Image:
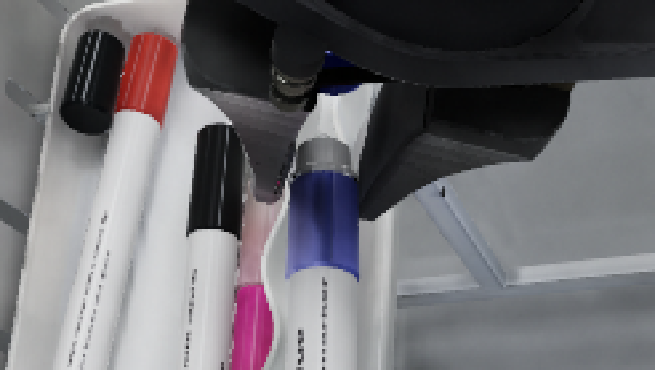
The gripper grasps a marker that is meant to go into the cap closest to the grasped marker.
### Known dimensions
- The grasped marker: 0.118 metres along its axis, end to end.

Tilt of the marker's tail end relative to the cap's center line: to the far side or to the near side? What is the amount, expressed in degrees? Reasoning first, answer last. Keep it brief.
If it were straight, the marker would be seen about 51° from end-on
It's seen about 58° from end-on
Its tail end leans 58 - 51 = 7° to the far side, so its leading end points to the near side
So: Far side, 7°
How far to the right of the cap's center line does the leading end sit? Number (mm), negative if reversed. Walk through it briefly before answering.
Leading end at (323, 134), cap at (332, 74)
Gap along the axis ≈ 22.0 mm
Pushed straight in, it lands at (331, 66)
Its miss has a component of 1.2 px left
Scale that way ≈ 3.91 px/mm
Offset = 1.2 / 3.91 = 0.3 mm
So: -0.3
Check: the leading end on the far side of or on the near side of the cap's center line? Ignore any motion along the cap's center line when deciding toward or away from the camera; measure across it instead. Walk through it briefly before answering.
Leading end at (323, 134), cap at (332, 74)
Gap along the axis ≈ 22.0 mm
Pushed straight in, it lands at (331, 66)
Its miss has a component of 8.7 px to the near side
Scale that way ≈ 2.79 px/mm
Offset = 8.7 / 2.79 = 3.1 mm
So: Near side
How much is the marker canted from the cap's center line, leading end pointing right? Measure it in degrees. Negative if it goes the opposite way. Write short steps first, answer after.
Leading end at (323, 134)
50 mm back along its center line: (320, 325)
If it were straight, that would be at (303, 313)
The difference has a component of 19.5 px right
At about 4.43 px/mm, that's 19.5 / 4.43 = 4.4 mm
Its tail end leans asin(4.4 / 50) = 5° that way, so its leading end points left
So: -5
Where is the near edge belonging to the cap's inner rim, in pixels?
(334, 53)
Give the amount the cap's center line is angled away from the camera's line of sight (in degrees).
48°
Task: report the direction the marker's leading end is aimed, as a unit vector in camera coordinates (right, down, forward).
[0.02, -0.95, 0.30]
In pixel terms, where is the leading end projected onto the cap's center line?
(324, 143)
